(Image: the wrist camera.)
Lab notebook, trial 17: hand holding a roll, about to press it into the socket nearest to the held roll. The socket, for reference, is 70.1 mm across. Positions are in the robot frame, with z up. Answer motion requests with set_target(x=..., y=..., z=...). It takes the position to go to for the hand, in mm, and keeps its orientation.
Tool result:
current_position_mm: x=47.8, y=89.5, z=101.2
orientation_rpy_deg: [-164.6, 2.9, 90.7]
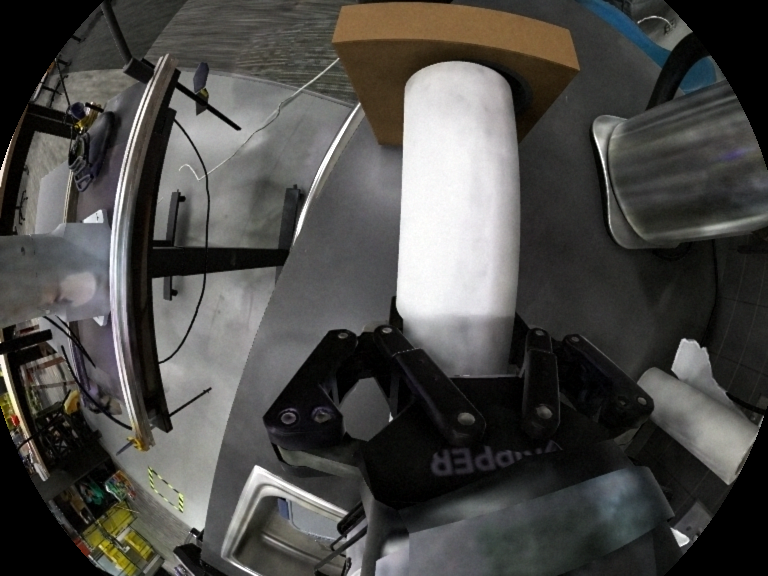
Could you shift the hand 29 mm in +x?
set_target(x=76.8, y=89.5, z=101.2)
